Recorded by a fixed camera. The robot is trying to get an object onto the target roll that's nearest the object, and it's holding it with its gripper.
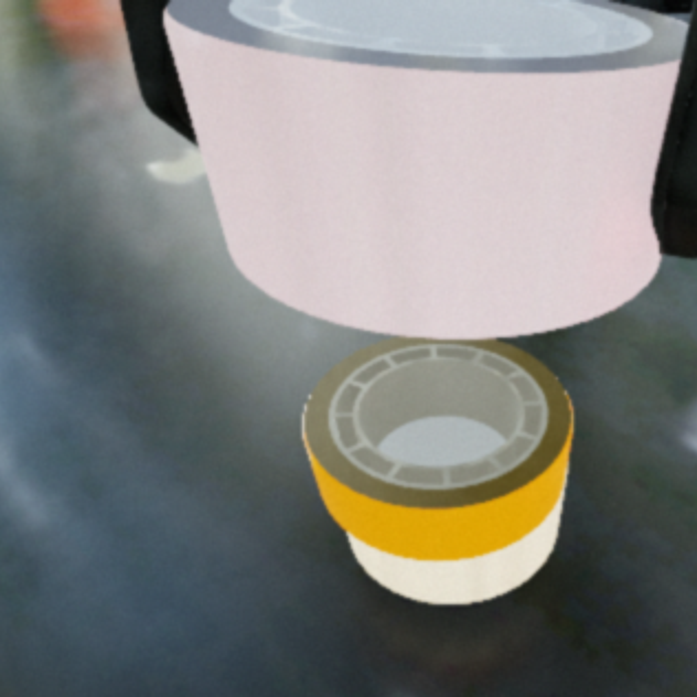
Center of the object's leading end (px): (450, 233)
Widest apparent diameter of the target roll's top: 271 px
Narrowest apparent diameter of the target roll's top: 179 px
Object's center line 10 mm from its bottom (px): (448, 118)
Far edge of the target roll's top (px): (435, 329)
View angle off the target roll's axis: 50.3 deg
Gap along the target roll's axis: 31.6 mm
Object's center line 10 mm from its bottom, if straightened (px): (445, 121)
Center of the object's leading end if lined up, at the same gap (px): (422, 190)
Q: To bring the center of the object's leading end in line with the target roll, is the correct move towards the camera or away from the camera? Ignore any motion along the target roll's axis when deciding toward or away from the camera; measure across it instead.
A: Away
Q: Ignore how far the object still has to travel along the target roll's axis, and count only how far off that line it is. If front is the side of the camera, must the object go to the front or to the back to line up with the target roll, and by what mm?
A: To the back, 10.2 mm.
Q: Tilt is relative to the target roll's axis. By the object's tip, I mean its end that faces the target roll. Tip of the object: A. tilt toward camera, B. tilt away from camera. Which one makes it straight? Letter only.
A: B
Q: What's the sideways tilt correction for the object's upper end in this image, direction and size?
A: Left, 1.7°
